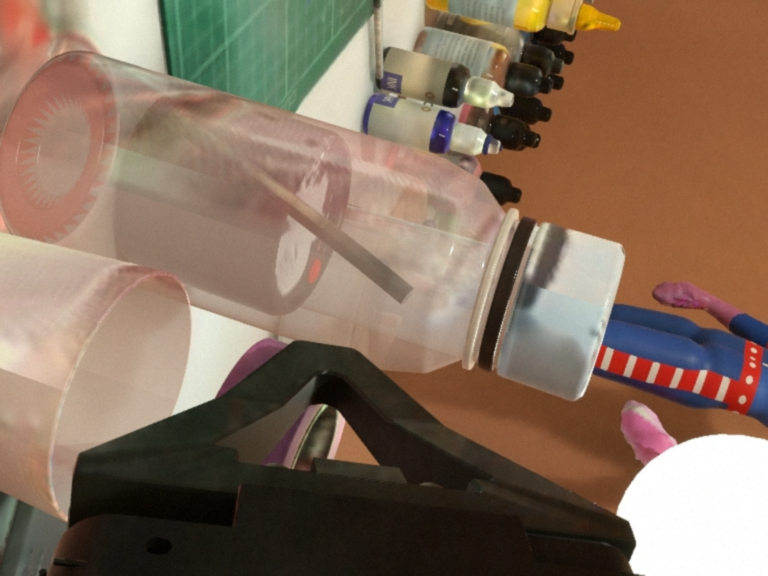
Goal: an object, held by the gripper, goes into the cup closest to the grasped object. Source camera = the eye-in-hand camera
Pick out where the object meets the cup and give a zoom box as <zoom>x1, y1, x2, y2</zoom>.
<zoom>0, 136, 440, 576</zoom>
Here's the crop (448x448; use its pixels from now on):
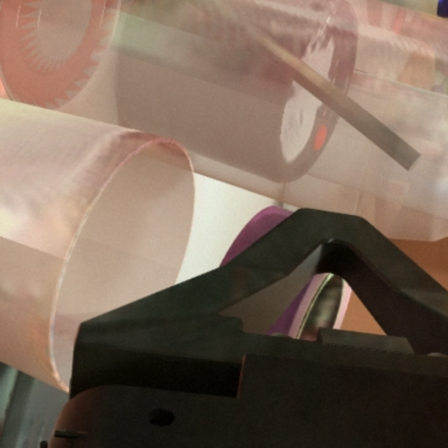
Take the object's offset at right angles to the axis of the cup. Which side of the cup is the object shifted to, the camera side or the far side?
The far side, 2.3 mm.
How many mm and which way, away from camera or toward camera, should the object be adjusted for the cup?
2.3 mm toward the camera.
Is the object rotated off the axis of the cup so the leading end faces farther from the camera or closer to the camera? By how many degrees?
1° farther
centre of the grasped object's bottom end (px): (239, 304)
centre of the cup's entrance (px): (131, 265)
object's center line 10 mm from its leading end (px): (284, 321)
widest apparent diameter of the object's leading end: 215 px
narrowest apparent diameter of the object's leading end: 65 px
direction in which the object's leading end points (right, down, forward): [-0.93, -0.31, 0.21]
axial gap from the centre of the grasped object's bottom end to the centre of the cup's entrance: 24.0 mm
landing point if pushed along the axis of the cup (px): (135, 267)
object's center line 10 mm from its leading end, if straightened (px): (285, 319)
